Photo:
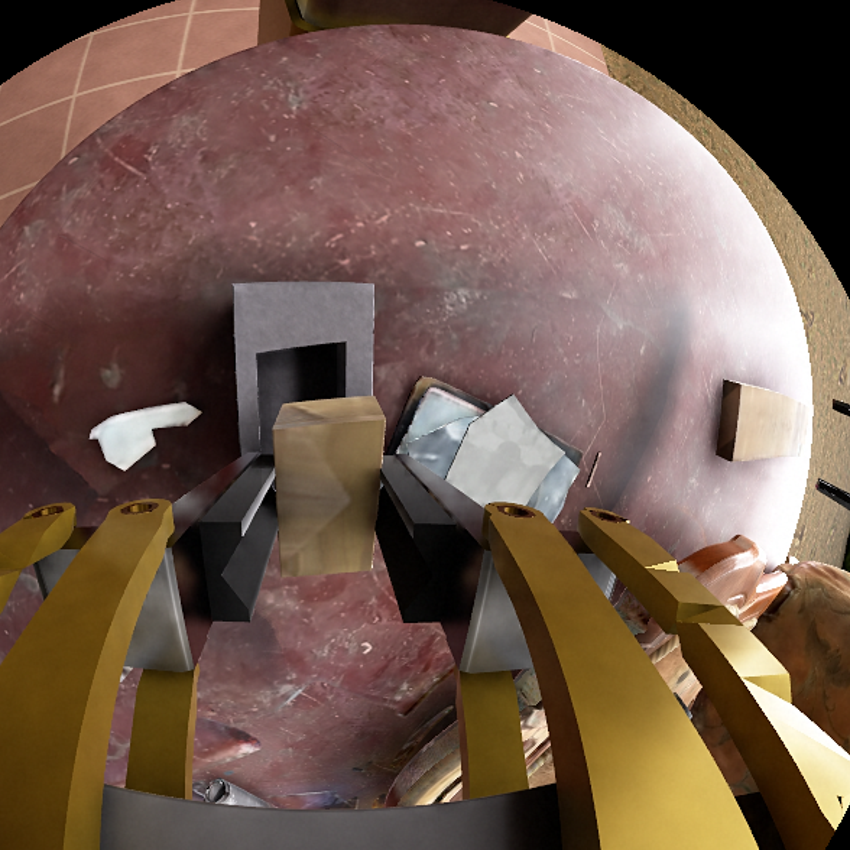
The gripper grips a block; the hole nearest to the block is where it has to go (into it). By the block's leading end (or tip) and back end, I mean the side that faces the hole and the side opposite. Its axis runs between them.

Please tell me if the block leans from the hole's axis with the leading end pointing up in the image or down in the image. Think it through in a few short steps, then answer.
Leading end at (327, 467)
20 mm back along its center line: (327, 493)
If it were straight, that would be at (337, 486)
The difference has a component of 7.5 px down in the image
At about 3.06 px/mm, that's 7.5 / 3.06 = 2.5 mm
Its back end leans asin(2.5 / 20) = 7° that way, so its leading end points up in the image
Final answer: up
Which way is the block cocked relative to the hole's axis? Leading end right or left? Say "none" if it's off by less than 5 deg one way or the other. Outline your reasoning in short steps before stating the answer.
Leading end at (327, 467)
20 mm back along its center line: (327, 493)
If it were straight, that would be at (337, 486)
The difference has a component of 10.2 px left
At about 3.22 px/mm, that's 10.2 / 3.22 = 3.2 mm
Its back end leans asin(3.2 / 20) = 9° that way, so its leading end points right
Final answer: right
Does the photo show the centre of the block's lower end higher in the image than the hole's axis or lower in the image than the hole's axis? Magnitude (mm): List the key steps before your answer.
Leading end at (327, 467), hole at (302, 417)
Gap along the axis ≈ 8.7 mm
Pushed straight in, it lands at (323, 461)
Its miss has a component of 45.1 px down in the image
Scale that way ≈ 2.65 px/mm
Offset = 45.1 / 2.65 = 17.0 mm
Final answer: lower, 17.0 mm
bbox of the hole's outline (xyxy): [256, 341, 346, 491]
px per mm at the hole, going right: 2.8
